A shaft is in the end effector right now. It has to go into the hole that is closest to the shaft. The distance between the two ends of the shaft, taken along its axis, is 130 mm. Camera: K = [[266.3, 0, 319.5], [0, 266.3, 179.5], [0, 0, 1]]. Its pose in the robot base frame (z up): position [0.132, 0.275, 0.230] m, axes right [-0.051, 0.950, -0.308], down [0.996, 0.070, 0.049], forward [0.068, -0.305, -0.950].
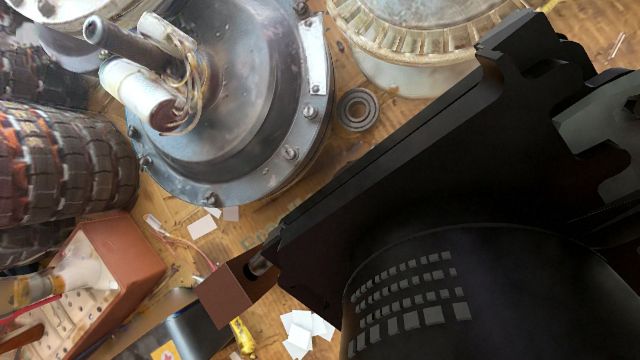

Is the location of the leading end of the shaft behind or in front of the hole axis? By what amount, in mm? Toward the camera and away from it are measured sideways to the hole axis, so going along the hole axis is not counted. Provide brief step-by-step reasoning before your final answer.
Leading end at (254, 269), hole at (250, 271)
Gap along the axis ≈ 3.7 mm
Pushed straight in, it lands at (251, 271)
Its miss has a component of 0.4 px away from the viewer
Scale that way ≈ 0.88 px/mm
Offset = 0.4 / 0.88 = 0.5 mm
So: behind, 0.5 mm
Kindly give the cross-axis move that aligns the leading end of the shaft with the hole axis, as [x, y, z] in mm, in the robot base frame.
[0.0, 0.0, 0.4]
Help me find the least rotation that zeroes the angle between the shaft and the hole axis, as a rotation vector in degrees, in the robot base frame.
[0, 0, -4]
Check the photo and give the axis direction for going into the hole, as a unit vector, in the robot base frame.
[0.68, -0.74, 0.00]
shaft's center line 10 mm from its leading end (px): (262, 261)
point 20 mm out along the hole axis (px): (268, 257)
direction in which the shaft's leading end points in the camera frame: [-0.69, 0.67, 0.26]
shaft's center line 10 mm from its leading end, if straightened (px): (263, 261)
